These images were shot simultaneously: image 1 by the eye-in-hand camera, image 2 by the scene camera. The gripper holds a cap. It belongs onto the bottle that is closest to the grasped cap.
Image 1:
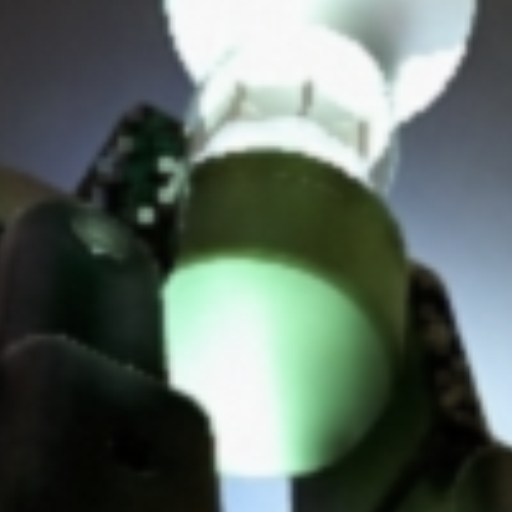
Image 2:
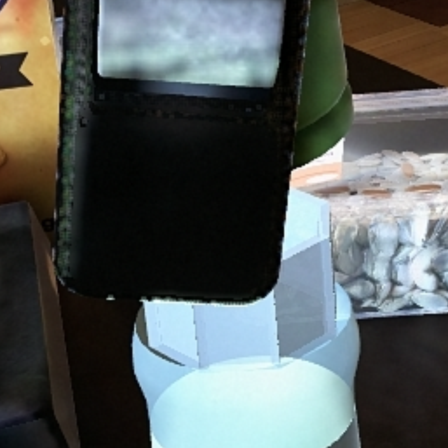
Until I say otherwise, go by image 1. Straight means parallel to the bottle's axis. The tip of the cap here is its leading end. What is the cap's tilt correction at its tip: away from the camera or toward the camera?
The tip needs 5° away from the camera.
